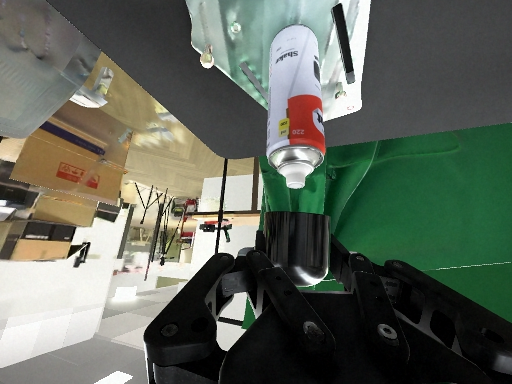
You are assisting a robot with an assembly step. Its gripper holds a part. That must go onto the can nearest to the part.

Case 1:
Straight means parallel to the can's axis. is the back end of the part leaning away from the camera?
yes
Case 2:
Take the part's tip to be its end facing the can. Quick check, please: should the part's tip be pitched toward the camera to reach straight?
No
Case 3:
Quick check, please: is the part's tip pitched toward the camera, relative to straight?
Yes
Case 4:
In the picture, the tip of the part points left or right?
right
